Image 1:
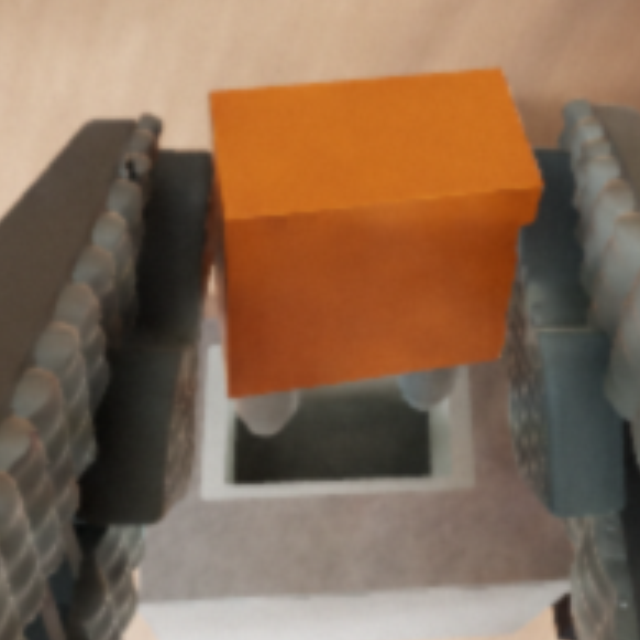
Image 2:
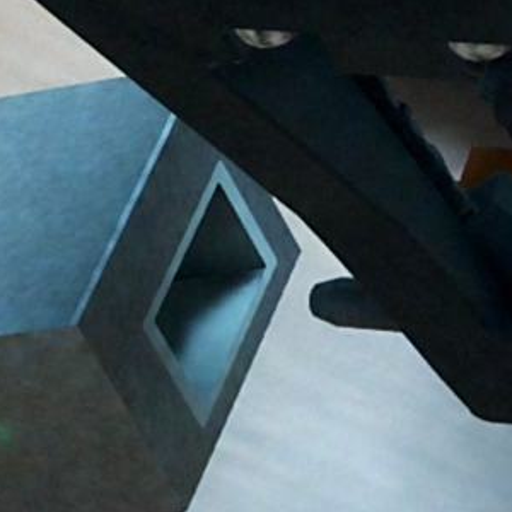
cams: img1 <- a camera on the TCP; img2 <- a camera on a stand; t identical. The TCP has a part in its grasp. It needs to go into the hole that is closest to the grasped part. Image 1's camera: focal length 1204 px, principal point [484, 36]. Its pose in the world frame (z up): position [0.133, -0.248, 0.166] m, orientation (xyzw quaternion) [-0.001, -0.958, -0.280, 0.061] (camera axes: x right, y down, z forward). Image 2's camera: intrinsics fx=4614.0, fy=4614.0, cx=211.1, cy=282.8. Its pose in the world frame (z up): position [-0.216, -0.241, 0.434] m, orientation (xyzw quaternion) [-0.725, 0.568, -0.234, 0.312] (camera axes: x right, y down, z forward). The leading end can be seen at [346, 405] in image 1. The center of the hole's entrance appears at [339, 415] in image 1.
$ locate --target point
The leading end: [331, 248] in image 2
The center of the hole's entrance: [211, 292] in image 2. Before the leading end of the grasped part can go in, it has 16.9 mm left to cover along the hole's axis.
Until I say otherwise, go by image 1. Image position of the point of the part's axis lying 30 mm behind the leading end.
[368, 191]

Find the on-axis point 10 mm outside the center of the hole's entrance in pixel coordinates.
[343, 387]

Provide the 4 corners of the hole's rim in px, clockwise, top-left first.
[229, 356], [445, 351], [452, 475], [224, 485]

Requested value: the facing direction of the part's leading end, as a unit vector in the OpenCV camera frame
[-0.13, 0.73, 0.67]

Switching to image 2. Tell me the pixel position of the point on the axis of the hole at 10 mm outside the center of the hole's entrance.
[290, 281]

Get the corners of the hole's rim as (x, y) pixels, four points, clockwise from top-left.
[218, 180], [266, 266], [204, 406], [153, 320]

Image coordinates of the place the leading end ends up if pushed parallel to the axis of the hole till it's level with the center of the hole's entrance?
[197, 267]

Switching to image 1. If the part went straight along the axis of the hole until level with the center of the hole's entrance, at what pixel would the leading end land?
[339, 452]

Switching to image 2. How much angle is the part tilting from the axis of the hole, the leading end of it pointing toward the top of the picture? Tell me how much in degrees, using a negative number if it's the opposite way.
+12

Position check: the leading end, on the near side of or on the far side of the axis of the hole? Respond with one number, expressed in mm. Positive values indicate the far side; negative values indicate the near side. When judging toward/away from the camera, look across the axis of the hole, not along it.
-2.2

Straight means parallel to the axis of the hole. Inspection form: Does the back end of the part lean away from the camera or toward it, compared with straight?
The back end leans 8° away from the camera.

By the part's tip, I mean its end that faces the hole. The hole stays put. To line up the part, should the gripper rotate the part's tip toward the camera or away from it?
Rotate the tip 8° away from the camera.

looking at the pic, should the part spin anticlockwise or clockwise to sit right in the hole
clockwise
